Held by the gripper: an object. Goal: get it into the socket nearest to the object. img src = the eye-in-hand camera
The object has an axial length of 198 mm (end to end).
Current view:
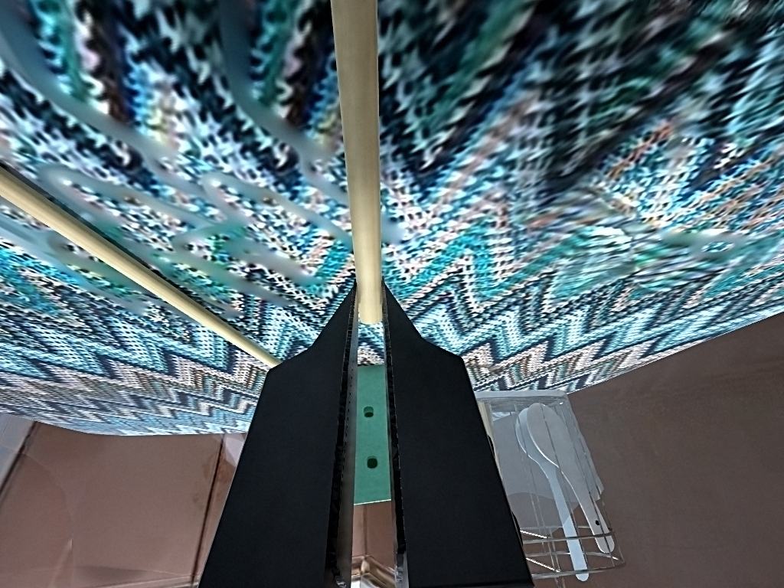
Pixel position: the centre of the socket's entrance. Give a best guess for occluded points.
[368, 411]
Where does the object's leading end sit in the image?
[371, 318]
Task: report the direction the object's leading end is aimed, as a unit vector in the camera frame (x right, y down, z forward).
[-0.01, 0.74, 0.67]
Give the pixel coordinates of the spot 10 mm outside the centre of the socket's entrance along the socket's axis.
[368, 408]
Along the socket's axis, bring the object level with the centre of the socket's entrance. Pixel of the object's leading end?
[373, 421]
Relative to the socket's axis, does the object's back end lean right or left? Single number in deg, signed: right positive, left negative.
-2
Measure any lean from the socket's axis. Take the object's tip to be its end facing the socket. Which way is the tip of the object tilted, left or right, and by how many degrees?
Right, 2 degrees
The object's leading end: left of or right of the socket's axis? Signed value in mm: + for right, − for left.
4
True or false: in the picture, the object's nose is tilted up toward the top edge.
False
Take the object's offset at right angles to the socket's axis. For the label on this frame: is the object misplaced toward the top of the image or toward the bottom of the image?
Bottom
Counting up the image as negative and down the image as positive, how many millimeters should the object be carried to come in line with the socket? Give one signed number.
-6 mm
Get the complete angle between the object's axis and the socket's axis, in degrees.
16 deg
